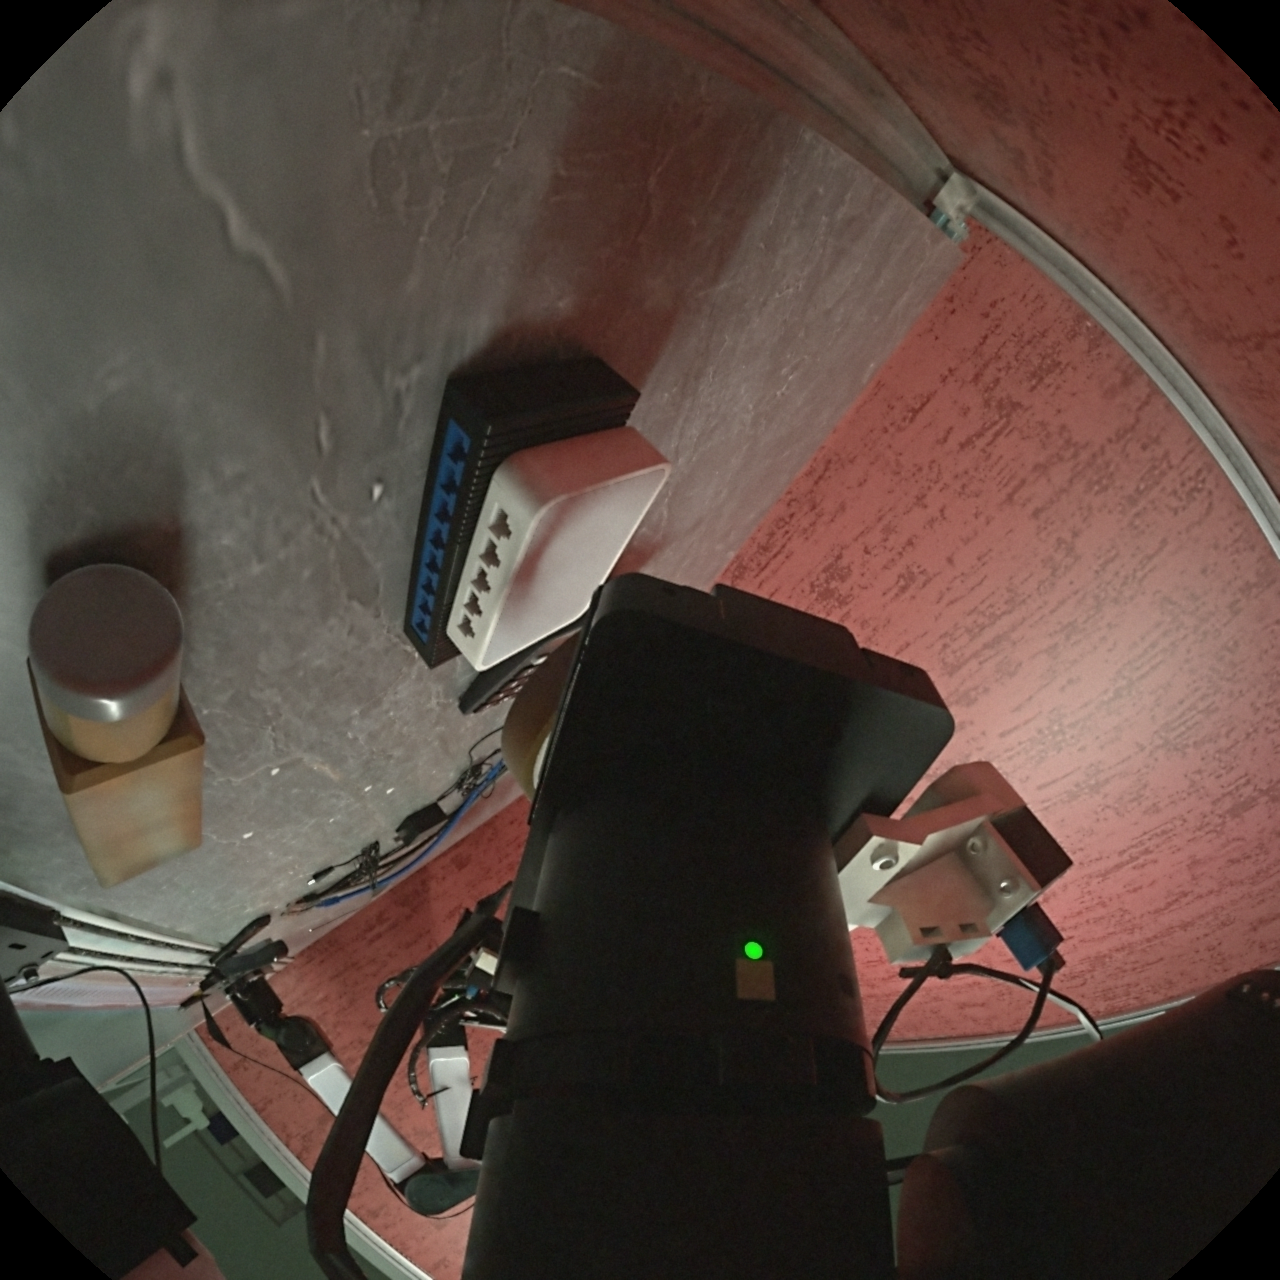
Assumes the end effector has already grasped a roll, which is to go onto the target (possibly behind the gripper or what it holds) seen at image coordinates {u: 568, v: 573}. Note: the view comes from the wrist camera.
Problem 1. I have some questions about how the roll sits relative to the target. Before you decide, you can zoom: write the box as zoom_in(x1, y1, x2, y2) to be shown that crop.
zoom_in(240, 280, 820, 860)
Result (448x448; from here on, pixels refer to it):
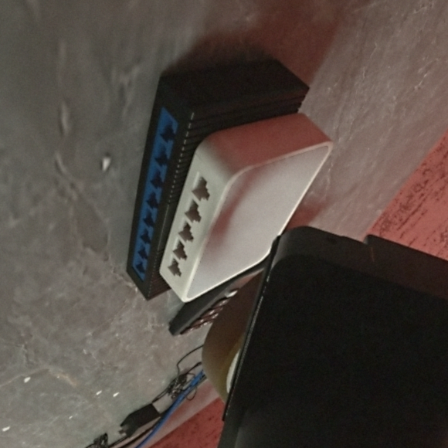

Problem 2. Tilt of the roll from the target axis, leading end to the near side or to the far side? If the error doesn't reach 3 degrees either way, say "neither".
far side

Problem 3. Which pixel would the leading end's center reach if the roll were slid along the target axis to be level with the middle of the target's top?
[224, 251]

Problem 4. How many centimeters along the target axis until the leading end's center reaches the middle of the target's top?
4.77 cm

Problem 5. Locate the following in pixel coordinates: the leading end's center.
[286, 323]

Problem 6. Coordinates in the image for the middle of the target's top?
[253, 226]

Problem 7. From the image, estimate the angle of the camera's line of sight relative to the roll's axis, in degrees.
60 degrees

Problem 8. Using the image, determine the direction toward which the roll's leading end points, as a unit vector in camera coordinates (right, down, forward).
[-0.59, -0.61, 0.53]

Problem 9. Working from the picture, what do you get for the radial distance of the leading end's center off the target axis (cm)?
1.91 cm
